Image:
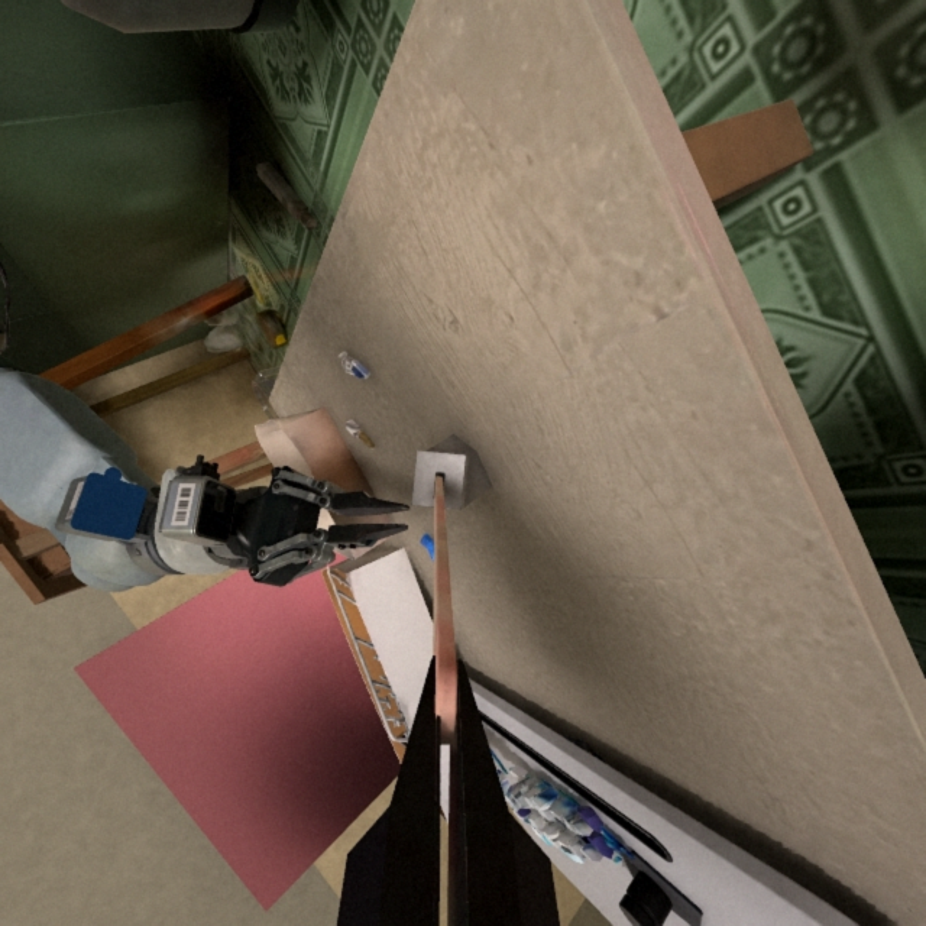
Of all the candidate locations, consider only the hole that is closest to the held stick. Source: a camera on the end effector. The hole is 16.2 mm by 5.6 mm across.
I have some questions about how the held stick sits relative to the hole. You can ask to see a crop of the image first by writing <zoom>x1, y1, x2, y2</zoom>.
<zoom>330, 400, 480, 550</zoom>
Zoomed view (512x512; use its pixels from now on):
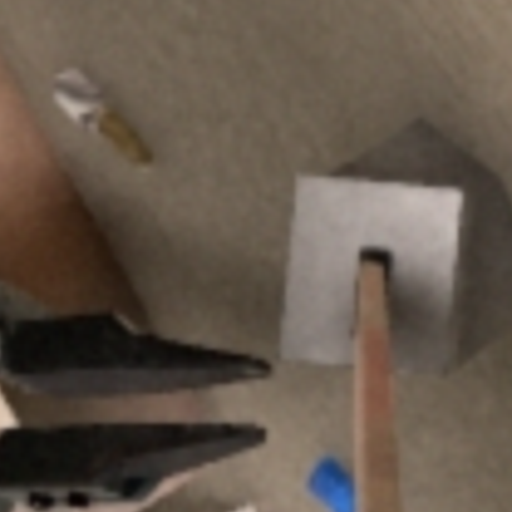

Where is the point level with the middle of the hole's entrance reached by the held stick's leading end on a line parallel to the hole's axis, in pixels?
[371, 297]

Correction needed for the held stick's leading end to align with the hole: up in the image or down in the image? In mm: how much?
0 mm

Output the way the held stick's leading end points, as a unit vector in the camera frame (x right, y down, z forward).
[-0.06, -0.17, 0.98]

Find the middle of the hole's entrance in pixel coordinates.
[371, 294]

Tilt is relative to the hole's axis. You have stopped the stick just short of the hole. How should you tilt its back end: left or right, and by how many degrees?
Left, 7.6°

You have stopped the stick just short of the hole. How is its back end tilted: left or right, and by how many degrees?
Right, 7.6°

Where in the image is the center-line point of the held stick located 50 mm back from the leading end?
[371, 380]

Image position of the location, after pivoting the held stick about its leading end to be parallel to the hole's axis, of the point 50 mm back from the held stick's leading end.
[322, 297]

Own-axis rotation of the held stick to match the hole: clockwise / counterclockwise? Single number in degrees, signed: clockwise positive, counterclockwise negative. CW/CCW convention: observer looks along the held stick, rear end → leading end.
1.2

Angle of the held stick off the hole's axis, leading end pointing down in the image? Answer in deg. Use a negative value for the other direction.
-13.0

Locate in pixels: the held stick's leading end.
[369, 297]

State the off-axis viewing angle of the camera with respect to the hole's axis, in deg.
7.3 deg

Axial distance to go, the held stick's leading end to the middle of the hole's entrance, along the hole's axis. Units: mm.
Unclear from nearly end-on: about 0 to 14 mm. A side view would settle it.
